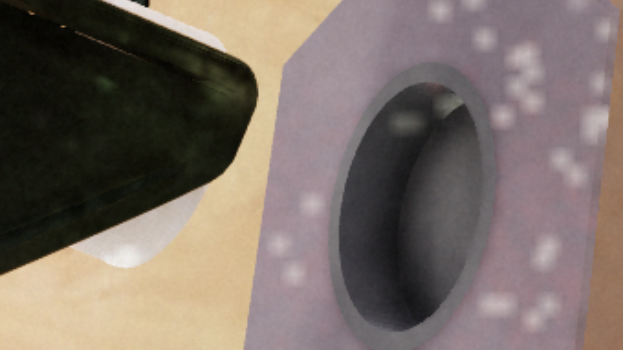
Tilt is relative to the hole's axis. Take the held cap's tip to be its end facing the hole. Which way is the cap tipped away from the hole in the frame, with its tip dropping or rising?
dropping

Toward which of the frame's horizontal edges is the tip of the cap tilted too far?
Toward the bottom edge

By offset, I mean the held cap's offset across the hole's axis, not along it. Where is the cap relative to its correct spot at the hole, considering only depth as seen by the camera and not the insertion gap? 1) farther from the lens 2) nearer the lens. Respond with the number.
1

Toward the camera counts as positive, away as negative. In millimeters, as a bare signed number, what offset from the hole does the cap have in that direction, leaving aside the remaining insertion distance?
-5.2
